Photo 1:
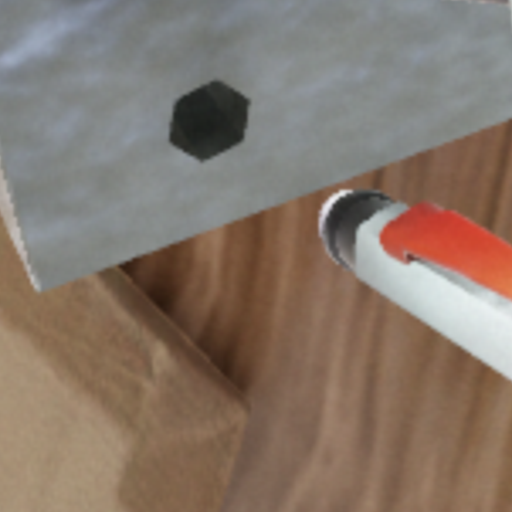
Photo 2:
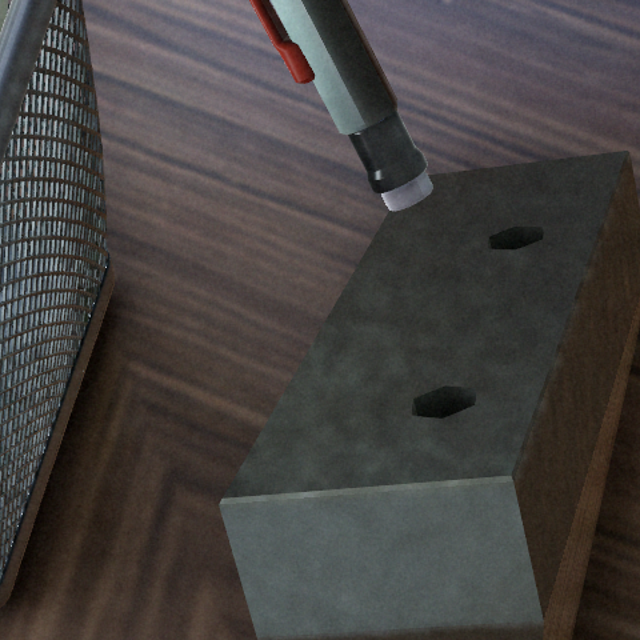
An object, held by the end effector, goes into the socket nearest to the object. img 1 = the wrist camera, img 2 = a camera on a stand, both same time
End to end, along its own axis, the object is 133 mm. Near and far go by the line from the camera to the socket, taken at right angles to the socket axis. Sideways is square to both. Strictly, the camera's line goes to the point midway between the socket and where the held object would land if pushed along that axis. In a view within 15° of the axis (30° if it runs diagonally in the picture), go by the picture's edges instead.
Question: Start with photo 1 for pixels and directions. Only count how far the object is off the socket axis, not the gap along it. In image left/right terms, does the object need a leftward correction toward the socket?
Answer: Yes
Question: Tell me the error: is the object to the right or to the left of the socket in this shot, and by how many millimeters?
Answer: To the right, 5.2 millimeters
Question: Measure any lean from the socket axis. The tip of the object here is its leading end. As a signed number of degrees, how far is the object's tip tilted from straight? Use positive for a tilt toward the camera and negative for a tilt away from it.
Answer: -14°
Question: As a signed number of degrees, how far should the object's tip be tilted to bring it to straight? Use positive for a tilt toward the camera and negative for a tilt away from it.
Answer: +14°
